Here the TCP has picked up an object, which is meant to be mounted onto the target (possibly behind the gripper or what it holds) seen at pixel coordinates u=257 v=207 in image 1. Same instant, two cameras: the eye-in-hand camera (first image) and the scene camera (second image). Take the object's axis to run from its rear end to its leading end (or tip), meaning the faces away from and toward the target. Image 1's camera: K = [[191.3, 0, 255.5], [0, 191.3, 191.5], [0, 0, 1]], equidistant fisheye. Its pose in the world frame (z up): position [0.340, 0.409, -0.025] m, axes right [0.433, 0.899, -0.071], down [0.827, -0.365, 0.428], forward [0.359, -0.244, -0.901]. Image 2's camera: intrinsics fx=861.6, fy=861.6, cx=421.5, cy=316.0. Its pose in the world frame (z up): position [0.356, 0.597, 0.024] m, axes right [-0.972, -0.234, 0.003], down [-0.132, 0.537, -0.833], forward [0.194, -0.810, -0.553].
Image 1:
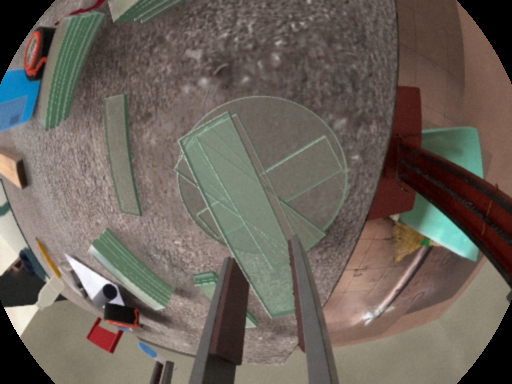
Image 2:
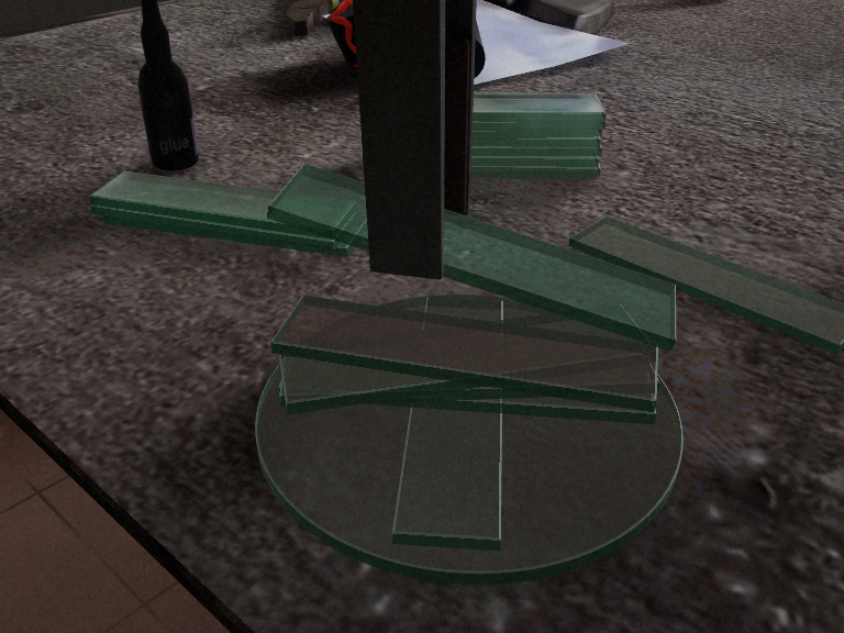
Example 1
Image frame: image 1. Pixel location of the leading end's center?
(254, 233)
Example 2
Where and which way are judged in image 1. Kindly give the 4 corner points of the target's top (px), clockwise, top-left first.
(193, 136), (235, 113), (305, 258), (272, 268)
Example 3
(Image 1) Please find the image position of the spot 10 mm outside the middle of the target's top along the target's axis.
(256, 214)
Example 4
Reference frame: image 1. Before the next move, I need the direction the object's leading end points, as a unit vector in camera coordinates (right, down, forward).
[0.15, -0.22, 0.96]
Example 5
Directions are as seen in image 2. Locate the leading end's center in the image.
(475, 258)
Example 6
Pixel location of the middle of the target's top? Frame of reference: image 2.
(466, 342)
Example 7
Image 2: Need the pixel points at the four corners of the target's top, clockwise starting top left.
(304, 295), (659, 342), (657, 399), (272, 342)
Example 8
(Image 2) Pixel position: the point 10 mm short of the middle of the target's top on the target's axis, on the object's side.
(467, 316)
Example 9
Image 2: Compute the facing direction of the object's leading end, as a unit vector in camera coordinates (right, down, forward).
[-0.22, 0.77, 0.60]
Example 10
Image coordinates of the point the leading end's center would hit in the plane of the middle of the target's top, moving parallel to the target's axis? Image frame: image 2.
(471, 345)
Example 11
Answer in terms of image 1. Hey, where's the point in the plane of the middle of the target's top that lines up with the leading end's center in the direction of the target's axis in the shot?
(257, 203)
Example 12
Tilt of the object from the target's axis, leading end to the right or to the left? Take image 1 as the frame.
Right
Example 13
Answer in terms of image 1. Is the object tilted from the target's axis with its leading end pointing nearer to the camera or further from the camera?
Further
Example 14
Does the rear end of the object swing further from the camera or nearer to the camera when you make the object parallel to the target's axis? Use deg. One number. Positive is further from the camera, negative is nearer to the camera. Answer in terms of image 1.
12
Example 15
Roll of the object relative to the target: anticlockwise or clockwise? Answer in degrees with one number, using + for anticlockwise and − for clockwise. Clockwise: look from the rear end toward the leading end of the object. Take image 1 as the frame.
0
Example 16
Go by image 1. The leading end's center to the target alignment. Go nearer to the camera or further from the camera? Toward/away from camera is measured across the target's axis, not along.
Further
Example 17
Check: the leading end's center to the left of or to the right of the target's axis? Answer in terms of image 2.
Right
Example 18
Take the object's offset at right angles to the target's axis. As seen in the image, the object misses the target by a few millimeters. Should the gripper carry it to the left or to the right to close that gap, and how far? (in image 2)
To the left, 1.8 mm
